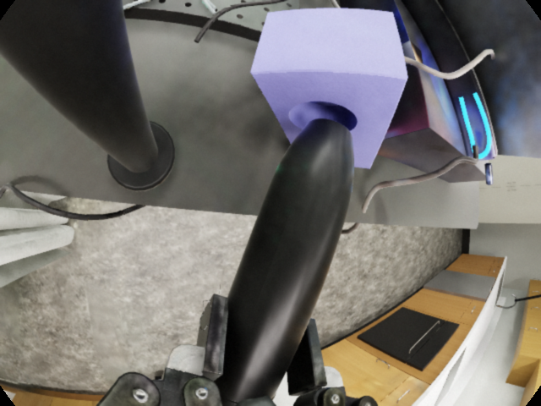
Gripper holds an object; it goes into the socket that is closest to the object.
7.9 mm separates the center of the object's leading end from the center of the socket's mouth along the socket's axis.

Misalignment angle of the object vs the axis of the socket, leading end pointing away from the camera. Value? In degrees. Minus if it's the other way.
6
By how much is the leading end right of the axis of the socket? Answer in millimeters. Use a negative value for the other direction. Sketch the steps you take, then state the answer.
Leading end at (329, 131), socket at (322, 120)
Gap along the axis ≈ 7.9 mm
Pushed straight in, it lands at (330, 118)
Its miss has a component of 7.6 px right
Scale that way ≈ 1.83 px/mm
Offset = 7.6 / 1.83 = 4.2 mm
Answer: 4.2
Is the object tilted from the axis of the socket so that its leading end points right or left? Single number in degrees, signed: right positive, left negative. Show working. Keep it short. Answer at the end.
Leading end at (329, 131)
50 mm back along its center line: (300, 221)
If it were straight, that would be at (318, 227)
The difference has a component of 18.5 px left
At about 2.11 px/mm, that's 18.5 / 2.11 = 8.8 mm
Its back end leans asin(8.8 / 50) = 10° that way, so its leading end points right
Answer: 10
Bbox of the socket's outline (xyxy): [288, 101, 357, 134]
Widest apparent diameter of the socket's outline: 69 px
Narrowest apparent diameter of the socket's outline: 32 px
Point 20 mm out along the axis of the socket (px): (319, 153)
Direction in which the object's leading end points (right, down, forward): [0.34, -0.92, 0.16]
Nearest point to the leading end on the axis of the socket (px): (321, 132)
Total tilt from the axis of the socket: 12°
